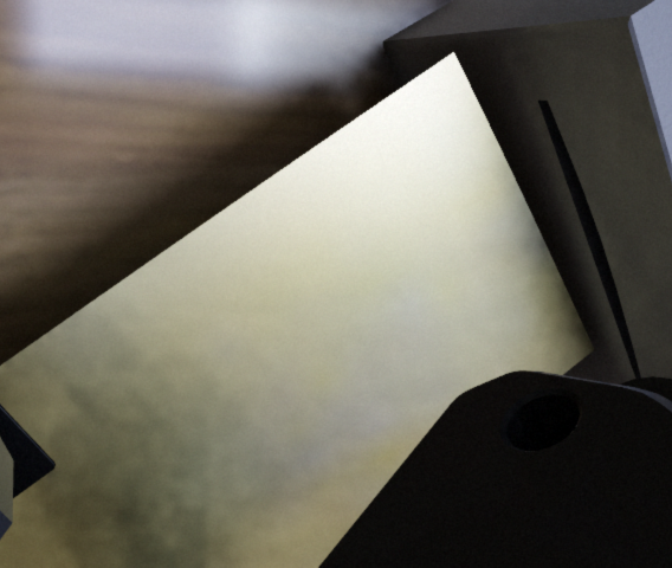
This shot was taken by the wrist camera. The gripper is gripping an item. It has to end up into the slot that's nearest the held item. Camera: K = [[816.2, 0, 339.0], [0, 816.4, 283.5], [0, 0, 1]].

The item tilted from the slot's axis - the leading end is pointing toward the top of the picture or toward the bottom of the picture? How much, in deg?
up, 1°
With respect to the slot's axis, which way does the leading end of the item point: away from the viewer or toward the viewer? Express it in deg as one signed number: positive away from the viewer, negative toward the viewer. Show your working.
If it were straight, the item would be seen about 60° from end-on
It's seen about 68° from end-on
Its rear end leans 68 - 60 = 8° away from the viewer, so its leading end points toward the viewer
Answer: -8
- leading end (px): (532, 215)
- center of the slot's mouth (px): (606, 275)
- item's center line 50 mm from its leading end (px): (350, 351)
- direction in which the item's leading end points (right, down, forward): [0.80, -0.59, 0.15]
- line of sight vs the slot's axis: 59°
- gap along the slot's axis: 5.8 mm
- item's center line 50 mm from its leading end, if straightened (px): (352, 342)
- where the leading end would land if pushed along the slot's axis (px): (551, 201)
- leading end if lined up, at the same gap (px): (587, 289)
